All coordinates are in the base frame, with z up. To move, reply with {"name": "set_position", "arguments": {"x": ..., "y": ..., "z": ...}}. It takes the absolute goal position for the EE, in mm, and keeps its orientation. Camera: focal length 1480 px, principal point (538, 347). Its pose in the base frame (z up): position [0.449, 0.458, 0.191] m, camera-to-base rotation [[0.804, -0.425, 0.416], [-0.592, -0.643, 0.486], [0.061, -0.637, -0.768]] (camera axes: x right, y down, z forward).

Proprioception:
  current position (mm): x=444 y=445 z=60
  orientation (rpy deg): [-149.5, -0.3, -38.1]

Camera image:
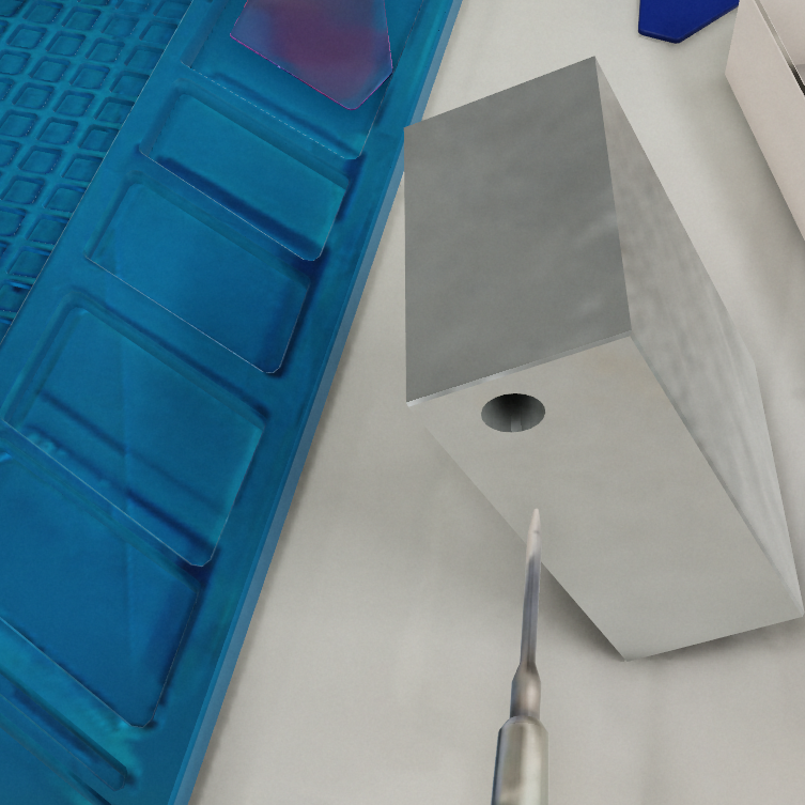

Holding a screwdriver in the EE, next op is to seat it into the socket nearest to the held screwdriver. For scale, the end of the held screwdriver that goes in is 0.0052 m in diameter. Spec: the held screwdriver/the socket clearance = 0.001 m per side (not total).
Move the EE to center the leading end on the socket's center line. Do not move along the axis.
{"name": "set_position", "arguments": {"x": 442, "y": 446, "z": 64}}
